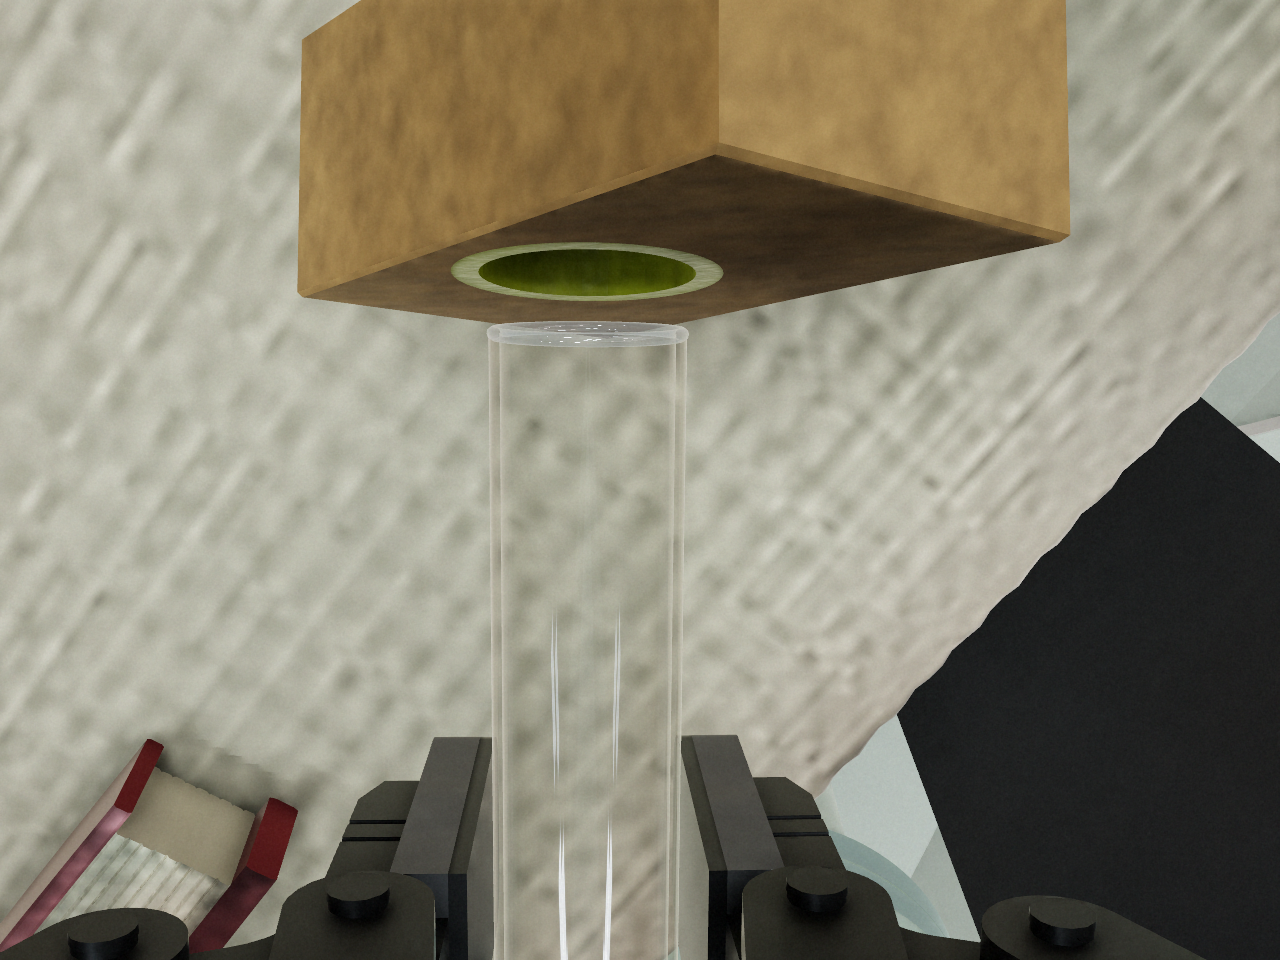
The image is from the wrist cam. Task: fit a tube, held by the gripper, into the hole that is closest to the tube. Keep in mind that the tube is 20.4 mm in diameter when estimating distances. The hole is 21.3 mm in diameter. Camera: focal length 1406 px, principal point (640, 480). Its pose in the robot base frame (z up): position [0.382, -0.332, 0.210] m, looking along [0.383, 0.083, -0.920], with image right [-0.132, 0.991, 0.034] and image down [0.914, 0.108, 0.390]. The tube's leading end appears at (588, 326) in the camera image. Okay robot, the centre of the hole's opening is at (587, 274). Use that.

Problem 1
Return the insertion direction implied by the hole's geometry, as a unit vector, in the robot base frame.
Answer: [-0.89, -0.10, -0.45]
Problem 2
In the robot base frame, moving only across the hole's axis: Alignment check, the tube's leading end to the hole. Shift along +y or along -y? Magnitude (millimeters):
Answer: 0.3 mm -y
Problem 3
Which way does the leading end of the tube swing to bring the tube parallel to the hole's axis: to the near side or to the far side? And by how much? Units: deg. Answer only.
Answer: 14° to the far side
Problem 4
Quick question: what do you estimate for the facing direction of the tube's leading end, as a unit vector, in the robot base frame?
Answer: [-0.97, -0.11, -0.23]
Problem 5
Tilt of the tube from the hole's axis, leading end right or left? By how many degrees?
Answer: 0°
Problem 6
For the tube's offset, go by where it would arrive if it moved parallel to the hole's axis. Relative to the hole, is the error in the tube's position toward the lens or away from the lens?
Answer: Away from the lens
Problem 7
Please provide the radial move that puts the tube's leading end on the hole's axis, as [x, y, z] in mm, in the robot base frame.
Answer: [-1.9, -0.3, 3.8]
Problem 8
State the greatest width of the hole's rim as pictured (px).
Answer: 217
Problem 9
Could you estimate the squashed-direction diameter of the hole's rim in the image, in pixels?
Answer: 47
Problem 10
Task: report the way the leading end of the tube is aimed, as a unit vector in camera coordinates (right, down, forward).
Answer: [0.01, -0.99, -0.17]
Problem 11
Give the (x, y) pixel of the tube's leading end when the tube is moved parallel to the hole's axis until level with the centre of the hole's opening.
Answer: (588, 283)
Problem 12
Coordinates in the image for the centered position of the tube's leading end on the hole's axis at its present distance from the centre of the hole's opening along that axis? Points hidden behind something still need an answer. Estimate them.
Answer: (587, 318)
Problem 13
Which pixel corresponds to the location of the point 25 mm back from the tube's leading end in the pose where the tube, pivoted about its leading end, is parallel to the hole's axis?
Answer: (587, 575)
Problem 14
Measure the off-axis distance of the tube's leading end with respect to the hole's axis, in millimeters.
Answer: 4.3
